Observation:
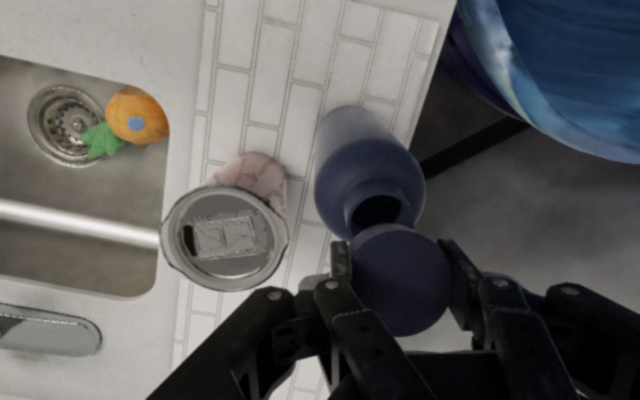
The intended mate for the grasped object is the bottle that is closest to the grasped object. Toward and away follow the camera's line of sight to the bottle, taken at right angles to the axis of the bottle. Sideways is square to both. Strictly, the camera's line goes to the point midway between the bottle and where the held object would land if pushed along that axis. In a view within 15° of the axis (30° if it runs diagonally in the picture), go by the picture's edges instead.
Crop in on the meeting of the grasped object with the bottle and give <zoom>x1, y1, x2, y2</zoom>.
<zoom>270, 140, 500, 370</zoom>
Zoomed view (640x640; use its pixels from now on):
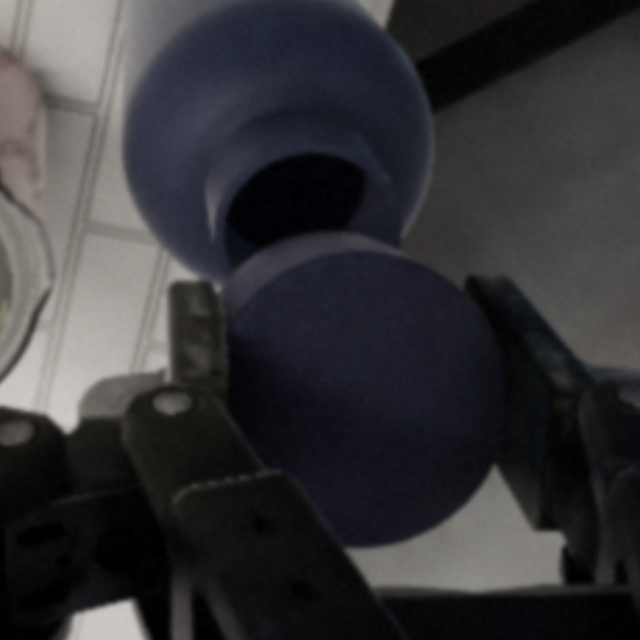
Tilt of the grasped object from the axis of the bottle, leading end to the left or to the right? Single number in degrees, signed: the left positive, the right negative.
+6
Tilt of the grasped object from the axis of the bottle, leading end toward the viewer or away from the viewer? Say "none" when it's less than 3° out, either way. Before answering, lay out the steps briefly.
Leading end at (327, 358)
20 mm back along its center line: (350, 389)
If it were straight, that would be at (350, 429)
The difference has a component of 34.1 px toward the viewer
At about 5.75 px/mm, that's 34.1 / 5.75 = 5.9 mm
Its rear end leans asin(5.9 / 20) = 17° that way, so its leading end points away from the viewer
Answer: Away
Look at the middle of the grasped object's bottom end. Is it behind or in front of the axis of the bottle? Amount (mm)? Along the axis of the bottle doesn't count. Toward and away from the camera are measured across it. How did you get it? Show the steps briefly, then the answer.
Leading end at (327, 358), bottle at (307, 232)
Gap along the axis ≈ 34.2 mm
Pushed straight on, it lands at (296, 266)
Its miss has a component of 28.7 px away from the viewer
Scale that way ≈ 4.64 px/mm
Offset = 28.7 / 4.64 = 6.2 mm
Answer: 6.2 mm behind
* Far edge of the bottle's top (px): (335, 311)
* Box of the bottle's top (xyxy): [212, 142, 403, 315]
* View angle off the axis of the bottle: 26°
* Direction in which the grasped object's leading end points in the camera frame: [0.00, -0.05, 1.00]
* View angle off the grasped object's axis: 16°
